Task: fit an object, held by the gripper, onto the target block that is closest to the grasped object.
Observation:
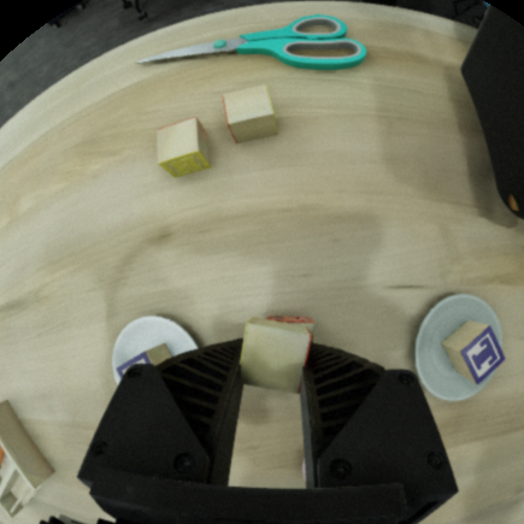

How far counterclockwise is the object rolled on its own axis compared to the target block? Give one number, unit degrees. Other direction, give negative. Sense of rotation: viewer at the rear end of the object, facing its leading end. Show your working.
Across its leading end, its midline runs from [248, 342] to [301, 352]
Matched to the target block, that would run from [248, 346] to [302, 347]
So it's rolled about 10° clockwise
So: -10
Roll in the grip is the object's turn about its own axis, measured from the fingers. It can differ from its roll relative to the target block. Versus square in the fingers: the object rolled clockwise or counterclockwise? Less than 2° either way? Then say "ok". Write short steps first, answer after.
Across its leading end, its midline runs from [248, 342] to [301, 352]
Square in the fingers, that would run from [248, 346] to [302, 347]
So it's rolled about 9° clockwise
So: Clockwise
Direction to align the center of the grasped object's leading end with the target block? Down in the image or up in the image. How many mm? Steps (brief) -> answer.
Leading end at [275, 347], target block at [287, 346]
Gap along the axis ≈ 7.2 mm
Pushed straight on, it lands at [276, 344]
Its miss has a component of 2.1 px up in the image
Scale that way ≈ 1.69 px/mm
Offset = 2.1 / 1.69 = 1.2 mm
So: 1.2 mm down
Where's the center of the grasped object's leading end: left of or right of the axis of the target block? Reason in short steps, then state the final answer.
Leading end at [275, 347], target block at [287, 346]
Gap along the axis ≈ 7.2 mm
Pushed straight on, it lands at [276, 344]
Its miss has a component of 11.3 px left
Scale that way ≈ 1.72 px/mm
Offset = 11.3 / 1.72 = 6.6 mm
So: Left
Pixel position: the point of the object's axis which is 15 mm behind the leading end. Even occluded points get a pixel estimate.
[274, 353]
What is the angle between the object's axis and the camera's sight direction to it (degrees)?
12
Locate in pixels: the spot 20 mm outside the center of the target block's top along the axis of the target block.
[286, 354]
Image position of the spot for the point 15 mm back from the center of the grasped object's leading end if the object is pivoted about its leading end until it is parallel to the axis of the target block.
[272, 353]
